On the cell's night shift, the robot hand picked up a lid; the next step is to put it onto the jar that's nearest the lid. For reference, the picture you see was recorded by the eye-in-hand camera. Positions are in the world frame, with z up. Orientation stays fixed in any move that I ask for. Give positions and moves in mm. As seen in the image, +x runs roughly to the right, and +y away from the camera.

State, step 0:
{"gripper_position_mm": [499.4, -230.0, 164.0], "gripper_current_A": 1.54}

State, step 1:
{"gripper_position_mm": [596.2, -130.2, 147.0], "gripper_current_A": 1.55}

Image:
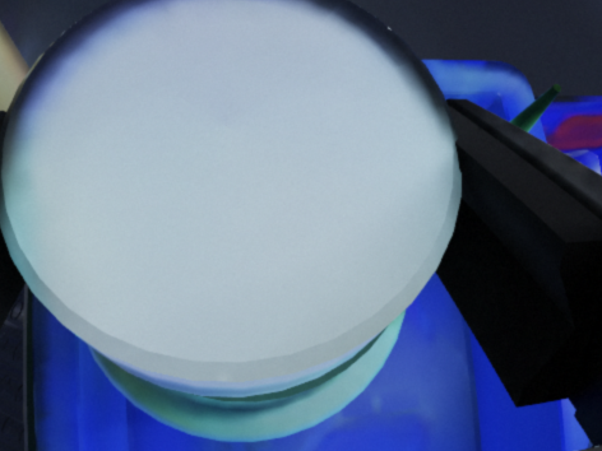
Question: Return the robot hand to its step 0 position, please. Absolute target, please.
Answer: [499.4, -230.0, 164.0]

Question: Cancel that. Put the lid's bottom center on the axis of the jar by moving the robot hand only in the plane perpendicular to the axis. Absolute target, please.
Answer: [598.3, -134.3, 147.0]
